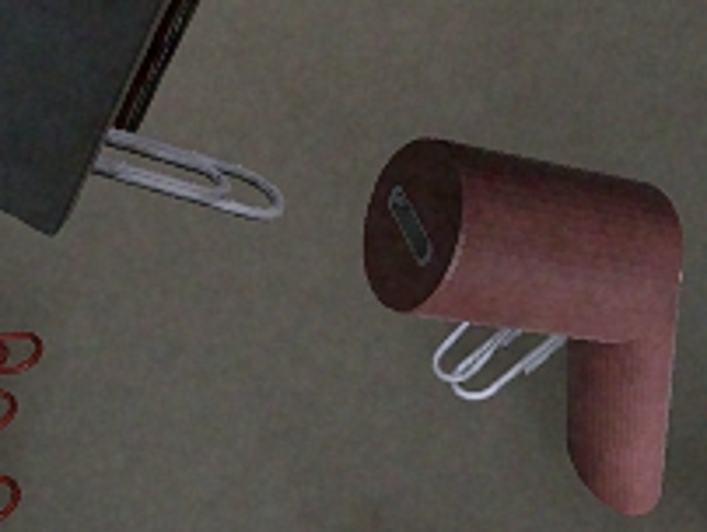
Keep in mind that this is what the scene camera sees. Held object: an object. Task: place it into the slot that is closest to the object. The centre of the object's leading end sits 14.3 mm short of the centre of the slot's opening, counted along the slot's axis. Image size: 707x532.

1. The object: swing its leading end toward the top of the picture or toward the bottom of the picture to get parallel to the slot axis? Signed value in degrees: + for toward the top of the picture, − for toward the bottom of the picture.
6
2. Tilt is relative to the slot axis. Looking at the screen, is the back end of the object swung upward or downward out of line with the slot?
upward
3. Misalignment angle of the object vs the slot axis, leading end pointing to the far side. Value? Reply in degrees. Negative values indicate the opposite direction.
-4
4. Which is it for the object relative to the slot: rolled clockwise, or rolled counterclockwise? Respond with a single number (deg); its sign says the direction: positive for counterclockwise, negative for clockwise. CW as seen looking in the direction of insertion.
3
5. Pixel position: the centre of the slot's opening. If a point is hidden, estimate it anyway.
(409,224)
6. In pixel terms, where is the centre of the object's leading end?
(284,204)
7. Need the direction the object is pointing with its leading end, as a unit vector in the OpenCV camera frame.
[0.90, 0.23, 0.36]
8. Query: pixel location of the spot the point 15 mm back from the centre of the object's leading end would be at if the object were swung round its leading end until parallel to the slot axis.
(136,178)
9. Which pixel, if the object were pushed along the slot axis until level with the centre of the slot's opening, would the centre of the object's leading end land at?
(411,226)
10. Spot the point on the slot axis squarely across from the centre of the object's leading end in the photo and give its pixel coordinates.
(283,202)
